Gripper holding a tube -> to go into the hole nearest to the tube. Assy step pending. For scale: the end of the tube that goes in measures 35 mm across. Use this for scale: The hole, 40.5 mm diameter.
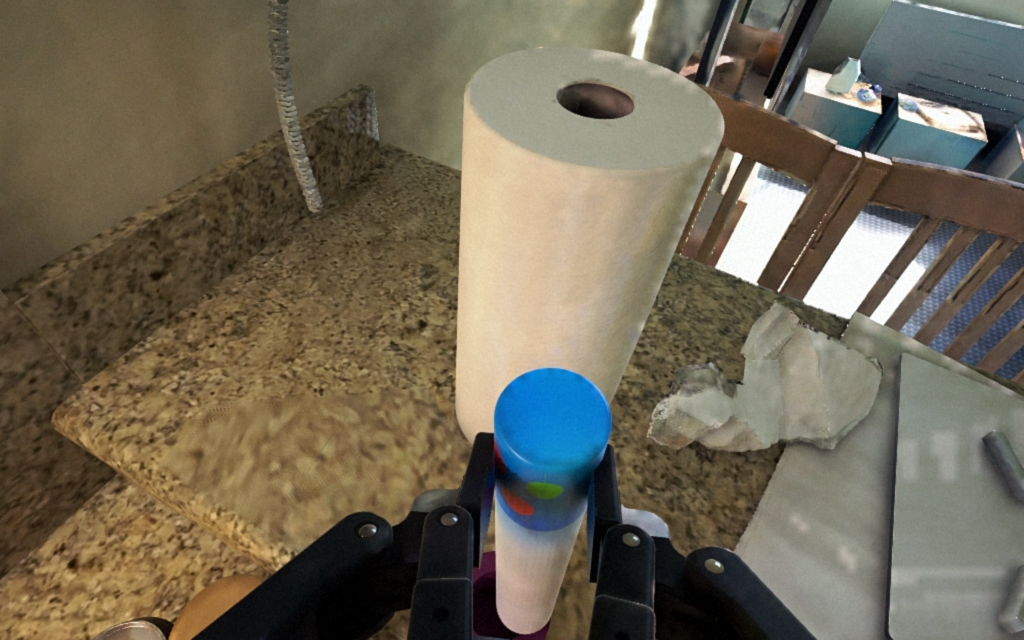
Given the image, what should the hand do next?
Tilt the tube's back end 6 degrees right, pivoting on its leading end. Shift the tube 15 mm left. Then guide it straight in.
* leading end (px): (524, 602)
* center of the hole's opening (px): (499, 605)
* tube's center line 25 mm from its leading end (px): (525, 591)
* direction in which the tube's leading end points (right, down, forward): [0.00, 0.65, 0.76]
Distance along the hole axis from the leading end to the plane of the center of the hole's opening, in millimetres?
Can't tell exactly from nearly end-on: roughly 0 to 26 mm. A look from the side would settle it.
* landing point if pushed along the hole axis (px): (523, 605)
